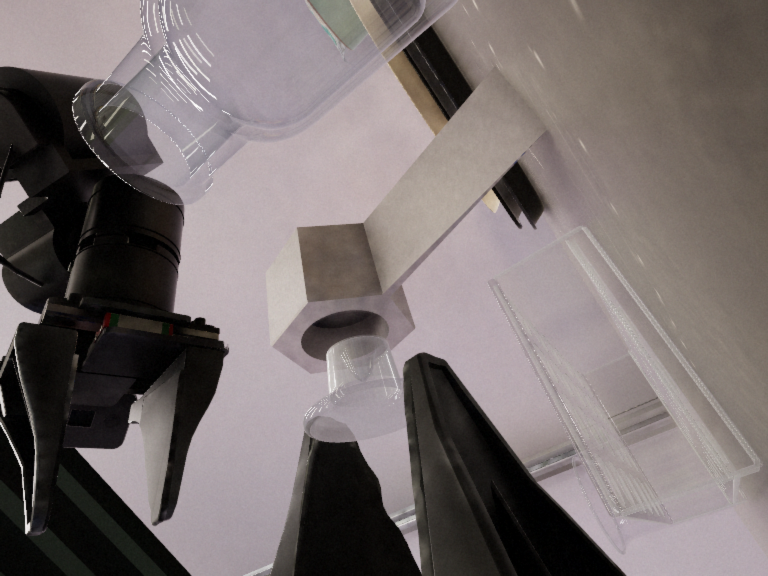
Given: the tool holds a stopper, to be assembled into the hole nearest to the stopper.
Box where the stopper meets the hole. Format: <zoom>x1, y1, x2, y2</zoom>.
<zoom>230, 300, 410, 480</zoom>
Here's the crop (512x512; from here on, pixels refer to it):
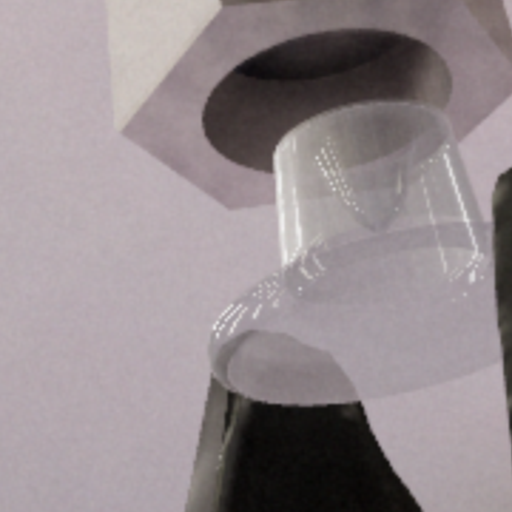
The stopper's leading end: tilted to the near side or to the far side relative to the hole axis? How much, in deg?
near side, 5°
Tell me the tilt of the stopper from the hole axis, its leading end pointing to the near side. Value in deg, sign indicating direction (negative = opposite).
5
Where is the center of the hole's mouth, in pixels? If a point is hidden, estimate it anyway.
(329, 106)
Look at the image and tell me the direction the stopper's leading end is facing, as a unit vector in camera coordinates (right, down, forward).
[-0.22, -0.80, 0.55]
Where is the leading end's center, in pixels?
(363, 144)
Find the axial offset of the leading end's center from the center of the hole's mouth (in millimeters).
3.1 mm
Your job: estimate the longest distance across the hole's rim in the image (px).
254 px
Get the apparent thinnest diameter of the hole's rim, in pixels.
138 px
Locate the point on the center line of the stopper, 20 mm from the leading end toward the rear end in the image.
(399, 316)
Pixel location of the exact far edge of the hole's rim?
(343, 169)
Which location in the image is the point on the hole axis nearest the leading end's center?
(334, 130)
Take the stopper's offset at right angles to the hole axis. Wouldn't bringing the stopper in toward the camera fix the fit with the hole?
Yes
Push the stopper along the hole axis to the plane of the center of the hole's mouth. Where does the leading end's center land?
(358, 121)
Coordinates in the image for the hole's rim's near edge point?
(313, 33)
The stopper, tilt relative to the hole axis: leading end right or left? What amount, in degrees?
0°
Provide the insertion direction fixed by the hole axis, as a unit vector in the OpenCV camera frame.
[-0.22, -0.75, 0.62]
